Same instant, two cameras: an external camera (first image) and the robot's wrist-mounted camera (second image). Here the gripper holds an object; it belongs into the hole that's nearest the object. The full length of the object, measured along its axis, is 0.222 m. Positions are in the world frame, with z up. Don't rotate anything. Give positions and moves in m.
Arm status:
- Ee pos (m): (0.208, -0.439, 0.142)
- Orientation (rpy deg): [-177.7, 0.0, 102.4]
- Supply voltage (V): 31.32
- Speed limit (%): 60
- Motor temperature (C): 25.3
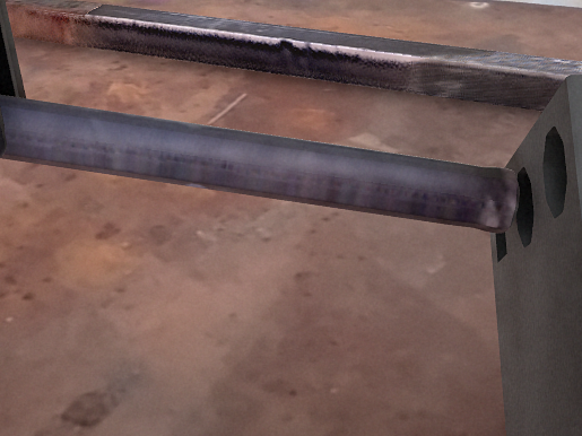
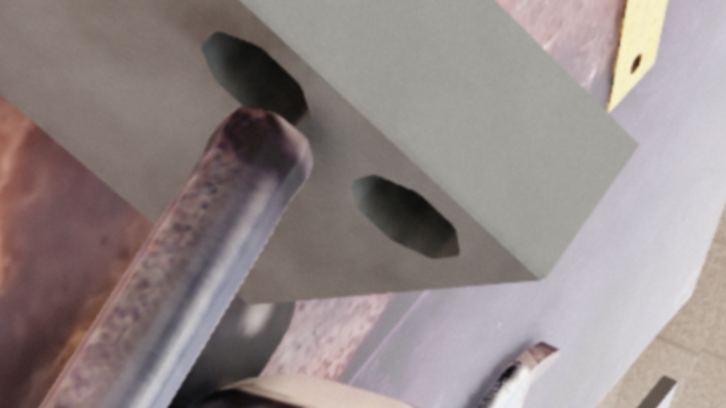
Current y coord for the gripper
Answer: -0.439
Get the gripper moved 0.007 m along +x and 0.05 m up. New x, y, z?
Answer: (0.215, -0.439, 0.192)
